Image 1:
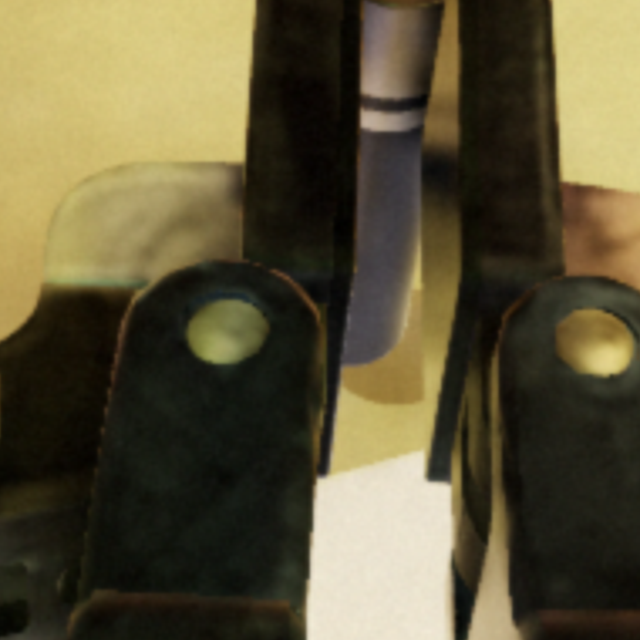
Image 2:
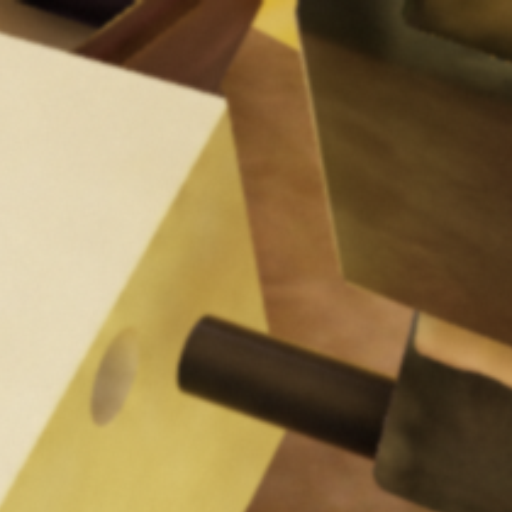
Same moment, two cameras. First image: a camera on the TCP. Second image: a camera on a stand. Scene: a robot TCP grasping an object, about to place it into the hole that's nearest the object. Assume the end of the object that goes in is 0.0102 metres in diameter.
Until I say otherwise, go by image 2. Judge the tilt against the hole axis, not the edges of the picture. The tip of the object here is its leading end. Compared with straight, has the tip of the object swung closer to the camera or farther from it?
closer

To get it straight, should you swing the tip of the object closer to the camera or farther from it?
farther

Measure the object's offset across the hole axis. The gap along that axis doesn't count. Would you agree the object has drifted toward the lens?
No

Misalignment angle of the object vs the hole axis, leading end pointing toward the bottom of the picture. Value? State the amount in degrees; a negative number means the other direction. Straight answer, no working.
-1

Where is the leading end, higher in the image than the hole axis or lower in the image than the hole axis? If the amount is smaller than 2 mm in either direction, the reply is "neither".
higher

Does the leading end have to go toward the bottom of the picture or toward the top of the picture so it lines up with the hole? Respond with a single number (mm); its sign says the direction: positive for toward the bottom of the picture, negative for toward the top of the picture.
+5.8
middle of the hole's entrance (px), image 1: (391, 342)
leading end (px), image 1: (344, 320)
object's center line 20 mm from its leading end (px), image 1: (369, 165)
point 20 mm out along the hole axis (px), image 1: (422, 202)
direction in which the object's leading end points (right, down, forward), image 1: [-0.15, 0.70, 0.70]
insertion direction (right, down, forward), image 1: [-0.17, 0.67, 0.72]
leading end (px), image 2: (192, 352)
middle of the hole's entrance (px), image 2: (115, 376)
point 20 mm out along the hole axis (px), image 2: (265, 428)
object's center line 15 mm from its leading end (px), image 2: (306, 392)
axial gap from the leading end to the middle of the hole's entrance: 7.8 mm
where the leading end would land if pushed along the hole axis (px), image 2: (135, 333)
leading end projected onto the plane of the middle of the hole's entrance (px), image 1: (334, 372)
